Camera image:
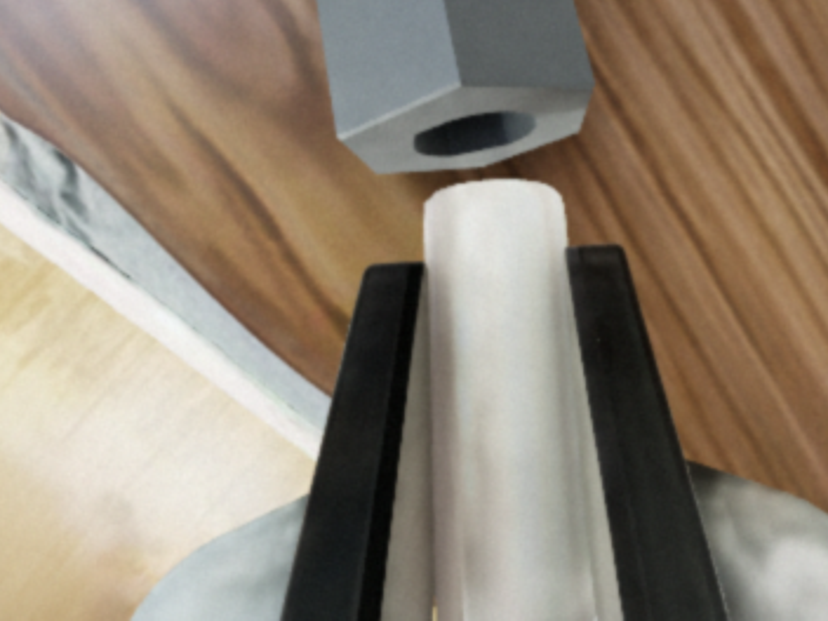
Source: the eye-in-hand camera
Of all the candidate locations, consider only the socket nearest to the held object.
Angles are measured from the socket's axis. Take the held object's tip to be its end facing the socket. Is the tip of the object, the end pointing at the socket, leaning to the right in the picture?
Yes
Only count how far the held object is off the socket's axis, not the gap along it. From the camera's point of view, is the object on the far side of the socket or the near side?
The near side
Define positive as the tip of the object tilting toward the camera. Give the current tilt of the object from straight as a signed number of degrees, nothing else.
-3
